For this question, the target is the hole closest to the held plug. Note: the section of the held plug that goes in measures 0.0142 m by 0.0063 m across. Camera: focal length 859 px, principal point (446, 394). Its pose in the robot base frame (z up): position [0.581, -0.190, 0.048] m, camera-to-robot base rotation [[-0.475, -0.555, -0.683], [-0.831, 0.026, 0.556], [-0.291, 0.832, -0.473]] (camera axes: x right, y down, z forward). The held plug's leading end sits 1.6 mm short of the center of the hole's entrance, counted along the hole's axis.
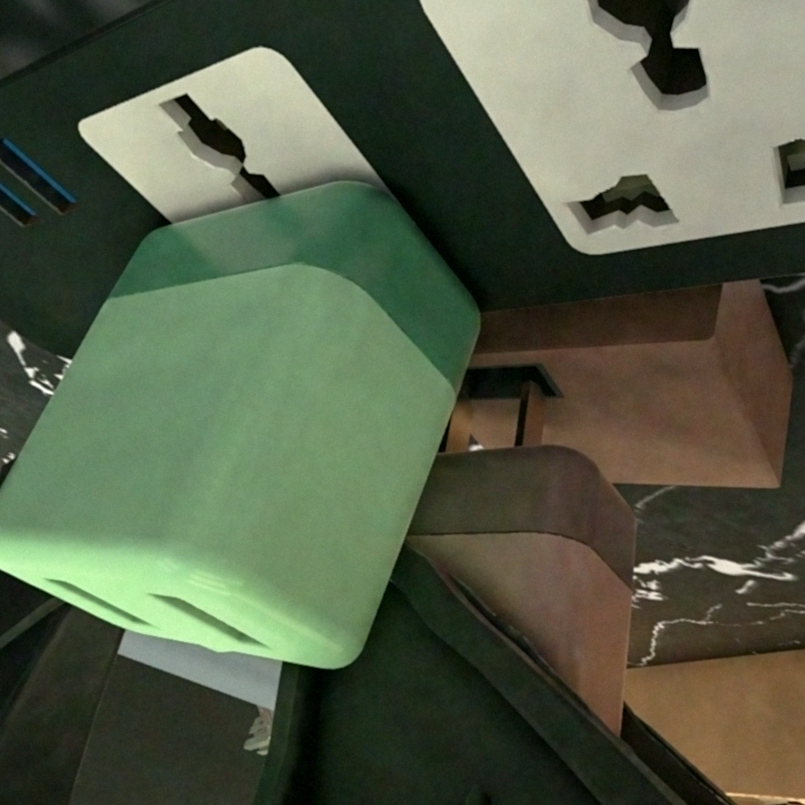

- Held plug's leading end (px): (498, 391)
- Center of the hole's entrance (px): (501, 382)
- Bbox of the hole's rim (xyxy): [446, 365, 557, 398]
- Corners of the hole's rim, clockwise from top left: (446, 370), (535, 365), (557, 395), (469, 398)
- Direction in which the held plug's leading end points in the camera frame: [0.16, -0.86, 0.48]
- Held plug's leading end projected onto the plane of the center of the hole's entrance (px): (501, 382)
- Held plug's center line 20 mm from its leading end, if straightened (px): (462, 505)
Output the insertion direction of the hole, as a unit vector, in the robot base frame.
[0.00, 0.00, -1.00]
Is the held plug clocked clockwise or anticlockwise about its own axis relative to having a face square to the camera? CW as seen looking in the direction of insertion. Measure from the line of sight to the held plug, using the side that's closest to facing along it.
Anticlockwise
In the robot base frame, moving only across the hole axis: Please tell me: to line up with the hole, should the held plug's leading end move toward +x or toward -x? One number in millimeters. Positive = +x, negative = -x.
-0.1
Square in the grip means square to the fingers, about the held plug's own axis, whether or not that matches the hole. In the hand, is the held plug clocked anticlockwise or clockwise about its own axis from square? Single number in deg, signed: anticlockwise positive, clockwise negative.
-3
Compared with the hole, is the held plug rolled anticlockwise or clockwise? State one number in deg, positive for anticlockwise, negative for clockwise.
-2
